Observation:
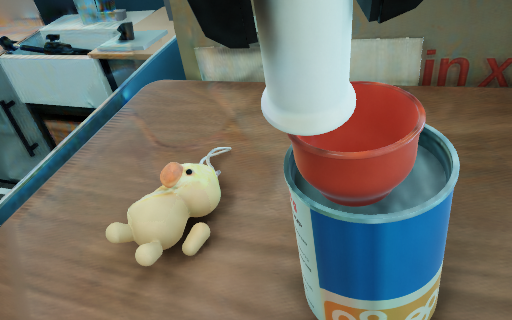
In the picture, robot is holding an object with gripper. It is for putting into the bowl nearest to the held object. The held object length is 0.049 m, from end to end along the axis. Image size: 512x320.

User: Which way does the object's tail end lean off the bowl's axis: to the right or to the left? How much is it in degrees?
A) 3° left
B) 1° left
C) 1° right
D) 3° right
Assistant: D
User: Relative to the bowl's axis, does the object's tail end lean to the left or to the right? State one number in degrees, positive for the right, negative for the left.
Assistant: 3
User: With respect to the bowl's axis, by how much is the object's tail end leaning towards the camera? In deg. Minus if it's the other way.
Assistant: 12
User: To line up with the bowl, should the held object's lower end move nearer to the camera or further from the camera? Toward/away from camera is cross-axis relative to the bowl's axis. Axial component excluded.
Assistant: Further
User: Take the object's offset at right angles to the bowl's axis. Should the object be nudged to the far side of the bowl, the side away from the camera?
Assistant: Yes
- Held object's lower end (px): [307, 102]
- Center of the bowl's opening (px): [352, 113]
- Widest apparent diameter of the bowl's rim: 128 px
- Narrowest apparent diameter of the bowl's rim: 68 px
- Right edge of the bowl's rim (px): [417, 107]
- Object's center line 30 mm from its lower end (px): [303, 16]
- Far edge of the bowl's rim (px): [348, 83]
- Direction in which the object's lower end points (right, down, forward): [0.13, 0.64, 0.75]
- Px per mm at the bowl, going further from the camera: 1.6
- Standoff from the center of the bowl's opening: 12.1 mm
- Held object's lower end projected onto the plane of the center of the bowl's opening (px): [311, 133]
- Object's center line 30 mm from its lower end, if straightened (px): [297, 6]
